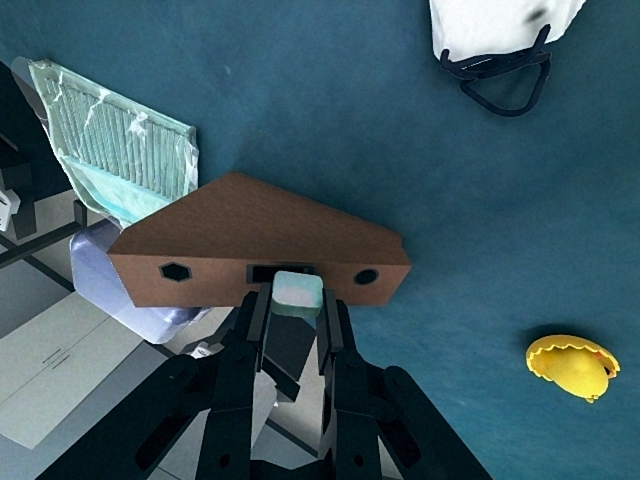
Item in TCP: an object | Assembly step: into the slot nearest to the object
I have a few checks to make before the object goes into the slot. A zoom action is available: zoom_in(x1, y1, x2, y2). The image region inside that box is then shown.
zoom_in(230, 220, 380, 370)
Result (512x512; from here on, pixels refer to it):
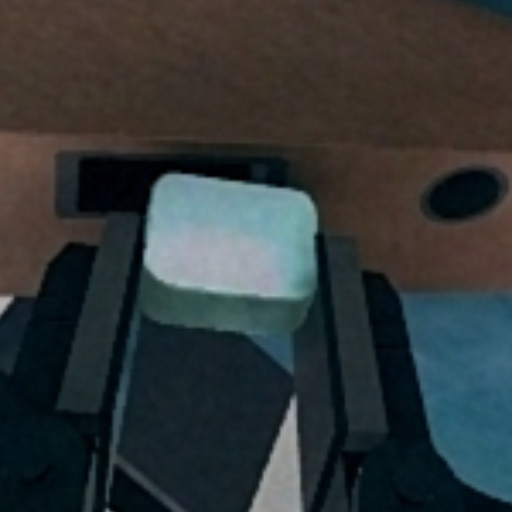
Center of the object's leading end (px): (232, 201)
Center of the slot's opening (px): (172, 188)
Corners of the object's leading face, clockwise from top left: (158, 170), (313, 192), (300, 230), (151, 210)
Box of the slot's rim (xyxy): [76, 157, 269, 215]
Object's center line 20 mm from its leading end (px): (225, 301)
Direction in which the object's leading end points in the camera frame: [-0.03, -0.60, 0.80]
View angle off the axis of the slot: 50 deg
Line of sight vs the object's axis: 47 deg
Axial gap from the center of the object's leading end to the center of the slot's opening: 4 mm
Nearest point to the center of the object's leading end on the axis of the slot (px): (172, 204)
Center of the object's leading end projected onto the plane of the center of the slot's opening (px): (230, 185)
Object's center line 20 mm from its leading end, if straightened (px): (242, 307)

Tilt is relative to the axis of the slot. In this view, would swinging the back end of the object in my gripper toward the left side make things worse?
Yes

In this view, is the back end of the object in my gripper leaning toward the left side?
Yes

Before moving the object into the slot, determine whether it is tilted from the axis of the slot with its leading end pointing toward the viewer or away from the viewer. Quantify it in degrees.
Away, 5 deg

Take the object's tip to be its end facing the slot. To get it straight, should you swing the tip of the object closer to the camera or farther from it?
closer

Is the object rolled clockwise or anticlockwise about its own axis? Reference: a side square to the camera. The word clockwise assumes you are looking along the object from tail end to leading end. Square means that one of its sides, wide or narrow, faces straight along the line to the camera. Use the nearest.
Clockwise

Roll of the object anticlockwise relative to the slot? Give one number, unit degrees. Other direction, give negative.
-1

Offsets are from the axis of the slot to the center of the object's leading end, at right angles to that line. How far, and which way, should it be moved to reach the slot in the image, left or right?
10 mm left

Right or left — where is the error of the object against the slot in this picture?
Right
